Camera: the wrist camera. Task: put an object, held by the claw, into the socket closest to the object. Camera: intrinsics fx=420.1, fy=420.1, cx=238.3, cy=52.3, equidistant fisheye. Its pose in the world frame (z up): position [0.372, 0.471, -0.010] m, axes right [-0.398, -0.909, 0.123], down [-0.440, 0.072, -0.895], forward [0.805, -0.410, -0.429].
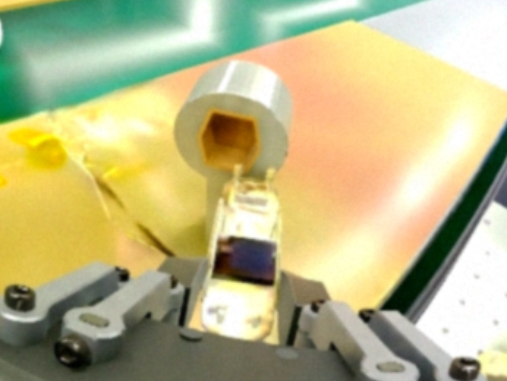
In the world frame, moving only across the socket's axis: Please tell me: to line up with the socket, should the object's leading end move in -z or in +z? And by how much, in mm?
+z, 16.0 mm
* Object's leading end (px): (252, 179)

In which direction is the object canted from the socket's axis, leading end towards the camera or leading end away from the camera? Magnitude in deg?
0 deg

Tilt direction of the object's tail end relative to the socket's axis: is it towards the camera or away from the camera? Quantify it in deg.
0 deg

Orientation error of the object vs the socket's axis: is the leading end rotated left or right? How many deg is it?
Left, 6 deg

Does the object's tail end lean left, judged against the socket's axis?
No

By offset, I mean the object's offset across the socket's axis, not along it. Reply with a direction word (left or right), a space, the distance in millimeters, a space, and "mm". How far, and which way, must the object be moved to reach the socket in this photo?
left 16.7 mm

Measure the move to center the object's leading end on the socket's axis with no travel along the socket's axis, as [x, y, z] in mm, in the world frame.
[8.7, 12.6, 16.0]
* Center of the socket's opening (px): (229, 143)
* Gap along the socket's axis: 5.6 mm
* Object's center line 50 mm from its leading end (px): (244, 255)

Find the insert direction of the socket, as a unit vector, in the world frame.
[0.82, -0.57, 0.00]
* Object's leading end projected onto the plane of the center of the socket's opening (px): (253, 172)

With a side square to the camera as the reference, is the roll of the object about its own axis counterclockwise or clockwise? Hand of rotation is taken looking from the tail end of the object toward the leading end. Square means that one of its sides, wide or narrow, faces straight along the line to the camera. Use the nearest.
Clockwise

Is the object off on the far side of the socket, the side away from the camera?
Yes

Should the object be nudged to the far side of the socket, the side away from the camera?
No
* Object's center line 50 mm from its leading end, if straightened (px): (233, 252)
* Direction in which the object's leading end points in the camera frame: [0.09, -0.44, 0.89]
